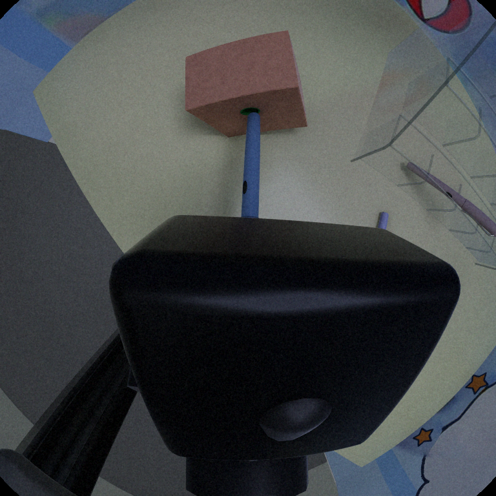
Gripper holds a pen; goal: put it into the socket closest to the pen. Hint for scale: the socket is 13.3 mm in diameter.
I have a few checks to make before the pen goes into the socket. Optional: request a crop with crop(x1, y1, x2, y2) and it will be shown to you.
crop(220, 100, 320, 200)
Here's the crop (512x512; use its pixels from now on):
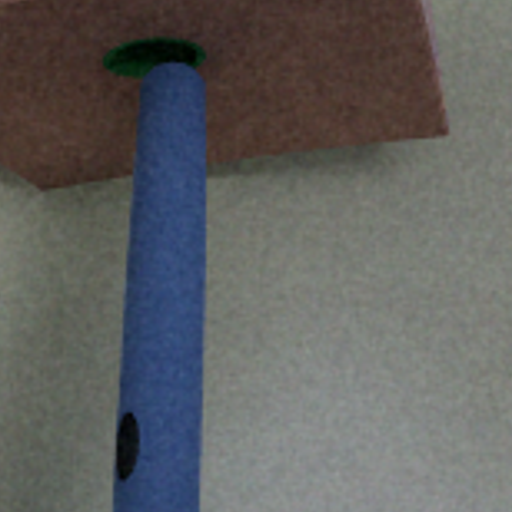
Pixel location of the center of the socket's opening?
[154, 58]
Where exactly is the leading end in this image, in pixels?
[173, 75]
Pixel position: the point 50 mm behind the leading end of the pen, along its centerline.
[161, 362]
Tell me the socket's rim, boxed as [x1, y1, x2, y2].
[110, 41, 197, 75]
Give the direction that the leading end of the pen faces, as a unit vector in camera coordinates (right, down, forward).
[0.04, -1.00, 0.04]
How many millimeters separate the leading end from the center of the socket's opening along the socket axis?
2.4 mm
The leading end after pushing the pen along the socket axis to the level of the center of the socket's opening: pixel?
[172, 62]
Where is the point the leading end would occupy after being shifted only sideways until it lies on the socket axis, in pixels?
[155, 72]
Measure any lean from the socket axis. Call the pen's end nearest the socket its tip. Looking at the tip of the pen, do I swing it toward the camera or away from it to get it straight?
Toward
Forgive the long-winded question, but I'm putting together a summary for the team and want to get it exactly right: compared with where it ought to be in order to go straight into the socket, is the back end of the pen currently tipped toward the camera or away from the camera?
Toward
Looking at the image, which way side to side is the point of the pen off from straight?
Right
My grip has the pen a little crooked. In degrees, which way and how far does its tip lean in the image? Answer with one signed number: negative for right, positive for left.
-6°
